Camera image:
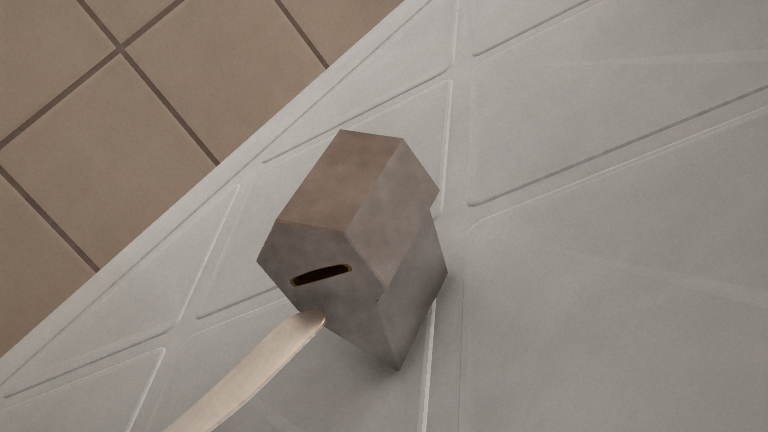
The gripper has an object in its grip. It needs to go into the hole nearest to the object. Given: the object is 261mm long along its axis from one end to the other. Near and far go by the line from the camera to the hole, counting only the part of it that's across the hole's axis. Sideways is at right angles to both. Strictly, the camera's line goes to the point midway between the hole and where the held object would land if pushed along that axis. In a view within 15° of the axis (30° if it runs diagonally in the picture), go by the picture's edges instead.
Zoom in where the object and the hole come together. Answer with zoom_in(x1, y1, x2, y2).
zoom_in(160, 202, 390, 432)
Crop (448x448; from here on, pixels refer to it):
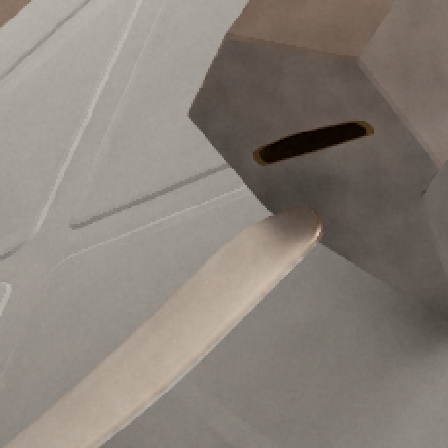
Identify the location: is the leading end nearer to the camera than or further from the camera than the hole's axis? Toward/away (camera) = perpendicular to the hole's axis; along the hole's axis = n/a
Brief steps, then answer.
Leading end at (306, 210), hole at (310, 141)
Gap along the axis ≈ 7.7 mm
Pushed straight in, it lands at (334, 165)
Its miss has a component of 7.5 px further from the camera
Scale that way ≈ 5.26 px/mm
Offset = 7.5 / 5.26 = 1.4 mm
=> Further
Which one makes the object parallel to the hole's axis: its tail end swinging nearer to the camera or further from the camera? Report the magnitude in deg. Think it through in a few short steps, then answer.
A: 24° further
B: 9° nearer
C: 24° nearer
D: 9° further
If it were straight, the object would be seen about 54° from end-on
It's seen about 63° from end-on
Its tail end leans 63 - 54 = 9° further from the camera, so its leading end points nearer to the camera
=> B
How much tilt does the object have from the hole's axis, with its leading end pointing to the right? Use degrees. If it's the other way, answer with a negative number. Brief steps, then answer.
Leading end at (306, 210)
30 mm back along its center line: (117, 385)
If it were straight, that would be at (183, 415)
The difference has a component of 72.4 px to the left
At about 9.66 px/mm, that's 72.4 / 9.66 = 7.5 mm
Its tail end leans asin(7.5 / 30) = 14° that way, so its leading end points to the right
=> +14
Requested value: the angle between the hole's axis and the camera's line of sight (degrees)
52°
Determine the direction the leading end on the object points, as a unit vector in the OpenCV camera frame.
[0.62, -0.55, 0.56]
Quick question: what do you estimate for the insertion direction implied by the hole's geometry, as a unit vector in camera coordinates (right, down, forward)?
[0.37, -0.63, 0.68]
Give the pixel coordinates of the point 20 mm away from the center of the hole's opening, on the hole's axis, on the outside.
(232, 265)
